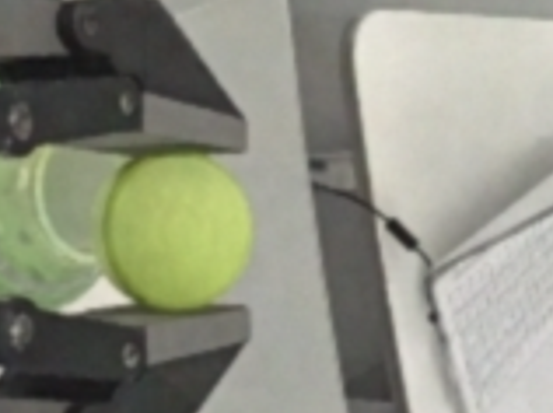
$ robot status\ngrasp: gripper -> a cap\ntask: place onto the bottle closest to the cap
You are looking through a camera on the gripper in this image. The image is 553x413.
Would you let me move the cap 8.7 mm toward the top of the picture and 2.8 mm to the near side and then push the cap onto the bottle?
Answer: Not yet. Tilt the cap's back end 24° to the far side, pivoting on its leading end. Then make that move, and slide it straight on.
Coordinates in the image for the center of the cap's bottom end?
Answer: [163, 230]
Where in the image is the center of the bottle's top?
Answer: [123, 188]
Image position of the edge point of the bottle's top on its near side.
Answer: [70, 190]
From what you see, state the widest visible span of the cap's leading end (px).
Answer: 157
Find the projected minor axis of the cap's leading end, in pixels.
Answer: 144
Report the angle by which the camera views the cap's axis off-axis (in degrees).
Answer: 16
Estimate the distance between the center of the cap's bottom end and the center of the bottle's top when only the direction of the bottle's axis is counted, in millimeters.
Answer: 8.6
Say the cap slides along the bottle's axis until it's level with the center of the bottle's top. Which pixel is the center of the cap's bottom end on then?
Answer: [137, 231]
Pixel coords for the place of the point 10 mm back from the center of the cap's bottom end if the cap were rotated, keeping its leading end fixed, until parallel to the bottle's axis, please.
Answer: [196, 228]
